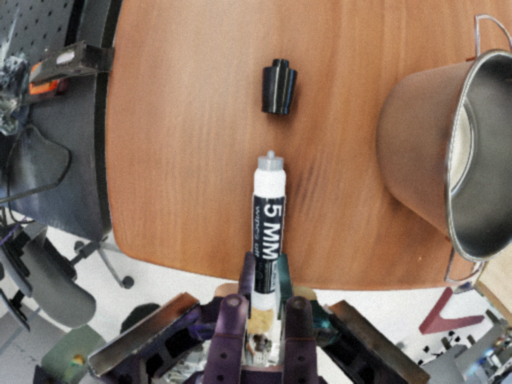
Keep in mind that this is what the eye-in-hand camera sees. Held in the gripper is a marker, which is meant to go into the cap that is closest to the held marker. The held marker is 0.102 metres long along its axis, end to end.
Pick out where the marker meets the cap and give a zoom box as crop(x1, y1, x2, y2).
crop(160, 60, 340, 240)
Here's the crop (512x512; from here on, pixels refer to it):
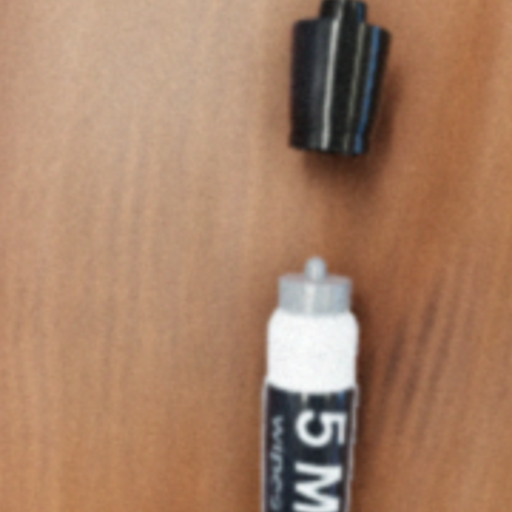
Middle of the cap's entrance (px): (329, 152)
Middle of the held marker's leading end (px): (316, 257)
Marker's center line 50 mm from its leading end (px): (305, 505)
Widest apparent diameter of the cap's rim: 76 px
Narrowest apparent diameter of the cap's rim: 2 px
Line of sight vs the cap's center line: 88°
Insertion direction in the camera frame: [0.10, -0.94, -0.32]
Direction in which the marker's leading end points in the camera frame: [0.03, -0.95, -0.30]
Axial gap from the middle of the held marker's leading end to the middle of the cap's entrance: 19.2 mm
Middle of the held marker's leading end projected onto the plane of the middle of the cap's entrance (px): (327, 151)
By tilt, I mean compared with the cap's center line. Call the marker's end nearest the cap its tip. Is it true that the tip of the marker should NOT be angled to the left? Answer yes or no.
yes
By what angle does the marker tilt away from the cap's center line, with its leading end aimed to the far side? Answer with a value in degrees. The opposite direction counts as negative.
+1
